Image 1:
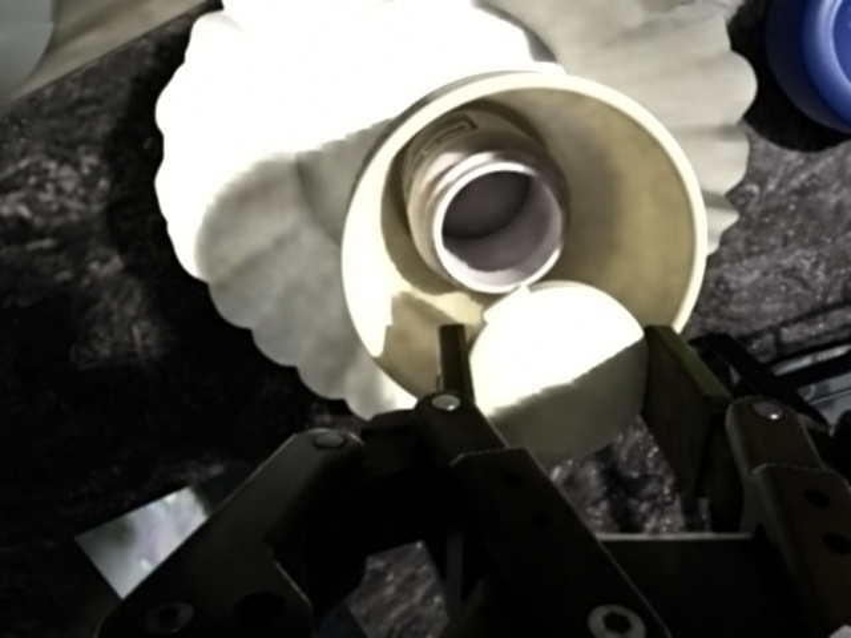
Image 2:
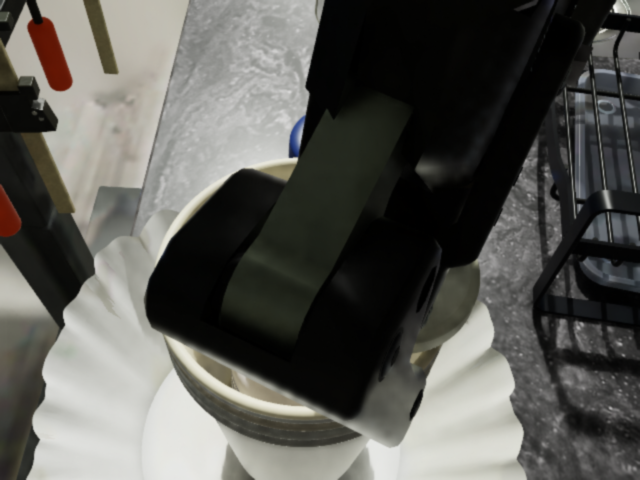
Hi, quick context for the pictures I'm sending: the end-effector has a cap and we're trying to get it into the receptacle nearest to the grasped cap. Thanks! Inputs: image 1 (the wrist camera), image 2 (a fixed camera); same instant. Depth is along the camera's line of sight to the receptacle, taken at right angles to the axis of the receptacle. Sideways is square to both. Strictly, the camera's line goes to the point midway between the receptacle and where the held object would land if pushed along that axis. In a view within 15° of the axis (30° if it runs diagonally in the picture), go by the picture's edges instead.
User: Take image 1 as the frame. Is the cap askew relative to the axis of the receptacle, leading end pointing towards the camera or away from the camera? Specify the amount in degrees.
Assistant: away, 3°
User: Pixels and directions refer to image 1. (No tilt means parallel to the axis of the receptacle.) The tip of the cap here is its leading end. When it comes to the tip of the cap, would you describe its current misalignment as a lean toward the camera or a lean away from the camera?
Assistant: Away
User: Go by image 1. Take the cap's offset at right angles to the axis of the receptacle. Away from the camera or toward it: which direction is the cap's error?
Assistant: Away from the camera.
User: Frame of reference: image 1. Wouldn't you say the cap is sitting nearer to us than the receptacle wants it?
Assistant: No
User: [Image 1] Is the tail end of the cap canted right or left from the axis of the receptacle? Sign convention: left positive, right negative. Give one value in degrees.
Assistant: 0
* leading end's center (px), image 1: (552, 367)
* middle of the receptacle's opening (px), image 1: (526, 266)
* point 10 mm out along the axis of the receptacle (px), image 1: (534, 280)
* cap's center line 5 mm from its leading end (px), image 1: (556, 375)
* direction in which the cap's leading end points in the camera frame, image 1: [-0.02, -0.32, 0.95]
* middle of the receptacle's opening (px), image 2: (306, 270)
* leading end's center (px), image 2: (396, 282)
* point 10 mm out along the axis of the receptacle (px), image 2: (307, 251)
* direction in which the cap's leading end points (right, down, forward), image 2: [0.02, 0.55, 0.83]
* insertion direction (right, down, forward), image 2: [-0.04, 0.56, 0.83]
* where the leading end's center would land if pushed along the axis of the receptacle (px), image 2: (394, 287)
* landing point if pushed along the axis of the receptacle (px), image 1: (549, 361)
